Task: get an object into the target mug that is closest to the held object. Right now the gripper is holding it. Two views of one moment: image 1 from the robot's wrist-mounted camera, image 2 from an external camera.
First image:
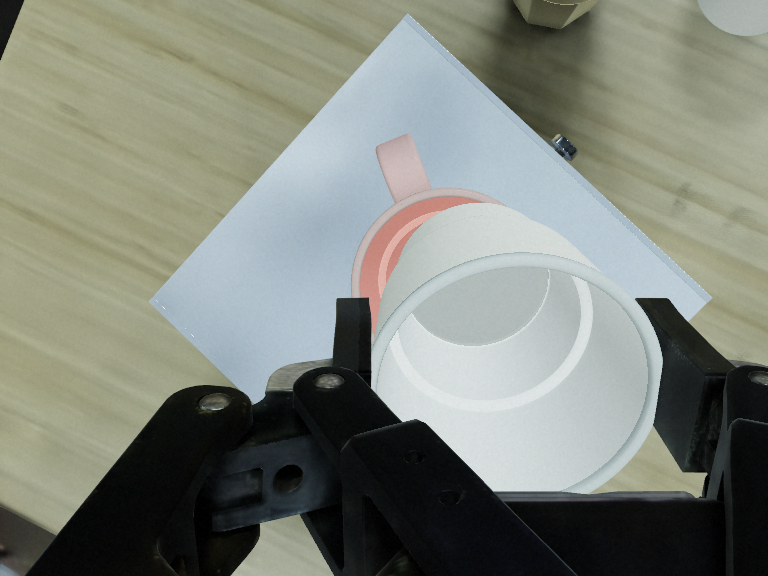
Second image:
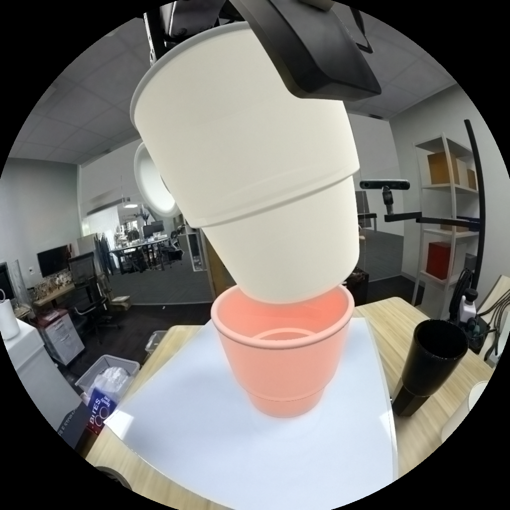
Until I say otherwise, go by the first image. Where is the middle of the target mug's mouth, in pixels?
(447, 286)
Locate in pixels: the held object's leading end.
(475, 278)
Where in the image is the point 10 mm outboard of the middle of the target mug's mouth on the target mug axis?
(447, 287)
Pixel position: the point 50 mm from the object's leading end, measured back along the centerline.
(501, 359)
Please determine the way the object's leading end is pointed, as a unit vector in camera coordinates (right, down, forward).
[0.00, -0.38, 0.92]
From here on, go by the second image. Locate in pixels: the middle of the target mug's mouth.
(281, 297)
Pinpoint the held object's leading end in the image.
(297, 261)
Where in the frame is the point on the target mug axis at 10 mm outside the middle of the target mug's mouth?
(280, 276)
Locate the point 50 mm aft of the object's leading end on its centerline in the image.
(247, 128)
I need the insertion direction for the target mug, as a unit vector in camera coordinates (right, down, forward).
[0.11, 0.97, 0.22]
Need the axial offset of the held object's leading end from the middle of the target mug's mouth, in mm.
17 mm
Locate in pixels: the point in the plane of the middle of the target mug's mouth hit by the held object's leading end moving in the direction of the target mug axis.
(298, 302)
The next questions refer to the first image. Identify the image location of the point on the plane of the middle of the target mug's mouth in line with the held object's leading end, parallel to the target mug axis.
(473, 276)
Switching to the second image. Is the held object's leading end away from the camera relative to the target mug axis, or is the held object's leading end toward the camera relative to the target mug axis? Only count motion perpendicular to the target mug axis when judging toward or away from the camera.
toward
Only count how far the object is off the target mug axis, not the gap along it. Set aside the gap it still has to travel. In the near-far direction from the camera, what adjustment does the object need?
Move it farther from the camera.
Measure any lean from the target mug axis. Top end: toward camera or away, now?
toward
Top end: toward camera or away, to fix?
away
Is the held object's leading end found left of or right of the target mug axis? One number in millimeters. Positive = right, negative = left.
7
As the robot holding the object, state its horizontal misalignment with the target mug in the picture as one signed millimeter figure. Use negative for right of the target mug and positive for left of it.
-7 mm
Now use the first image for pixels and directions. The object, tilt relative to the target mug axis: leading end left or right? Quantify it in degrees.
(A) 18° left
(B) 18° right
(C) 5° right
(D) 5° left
D
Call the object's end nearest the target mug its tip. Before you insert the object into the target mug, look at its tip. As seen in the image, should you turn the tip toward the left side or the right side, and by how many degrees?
The right side, 5 degrees
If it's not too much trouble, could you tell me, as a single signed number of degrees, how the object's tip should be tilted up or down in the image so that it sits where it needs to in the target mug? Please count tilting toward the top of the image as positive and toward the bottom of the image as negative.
-19°
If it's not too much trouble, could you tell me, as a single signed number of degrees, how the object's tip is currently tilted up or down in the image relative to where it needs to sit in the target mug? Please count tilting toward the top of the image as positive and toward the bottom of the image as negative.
+19°
